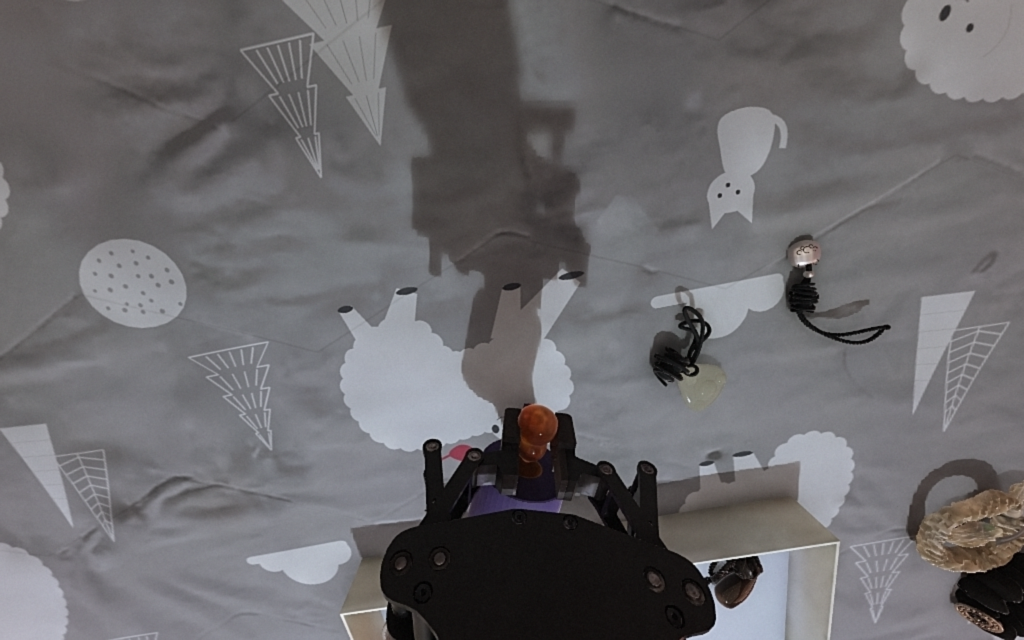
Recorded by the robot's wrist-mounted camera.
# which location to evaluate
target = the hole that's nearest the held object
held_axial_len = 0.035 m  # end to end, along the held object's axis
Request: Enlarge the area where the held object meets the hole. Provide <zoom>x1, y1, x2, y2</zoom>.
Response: <zoom>470, 380, 590, 500</zoom>
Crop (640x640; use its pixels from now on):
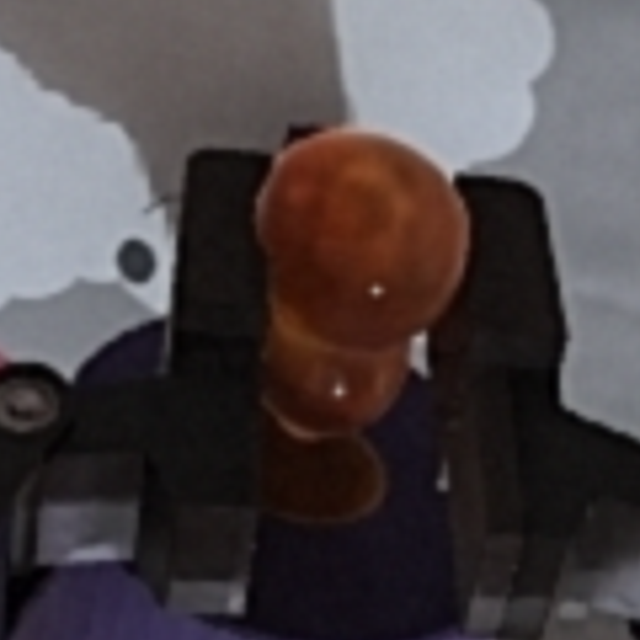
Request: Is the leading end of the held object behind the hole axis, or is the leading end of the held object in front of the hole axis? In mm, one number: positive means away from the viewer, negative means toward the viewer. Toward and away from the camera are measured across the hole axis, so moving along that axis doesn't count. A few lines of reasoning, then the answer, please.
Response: Leading end at (303, 423), hole at (291, 457)
Gap along the axis ≈ 1.9 mm
Pushed straight in, it lands at (299, 440)
Its miss has a component of 18.1 px away from the viewer
Scale that way ≈ 7.11 px/mm
Offset = 18.1 / 7.11 = 2.5 mm
=> 2.5
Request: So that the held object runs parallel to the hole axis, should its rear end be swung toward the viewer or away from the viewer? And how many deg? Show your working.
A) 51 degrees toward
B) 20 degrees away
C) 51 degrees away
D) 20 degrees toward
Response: If it were straight, the held object would be seen about 54° from end-on
It's seen about 34° from end-on
Its rear end leans 54 - 34 = 20° toward the viewer, so its leading end points away from the viewer
=> B
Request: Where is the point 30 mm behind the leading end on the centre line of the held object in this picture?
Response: (364, 213)
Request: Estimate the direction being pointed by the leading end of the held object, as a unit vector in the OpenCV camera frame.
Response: [-0.14, 0.82, 0.55]
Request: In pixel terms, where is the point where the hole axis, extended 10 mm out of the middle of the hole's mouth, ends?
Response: (315, 364)
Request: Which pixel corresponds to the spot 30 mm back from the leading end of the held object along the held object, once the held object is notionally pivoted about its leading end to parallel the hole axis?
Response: (379, 137)
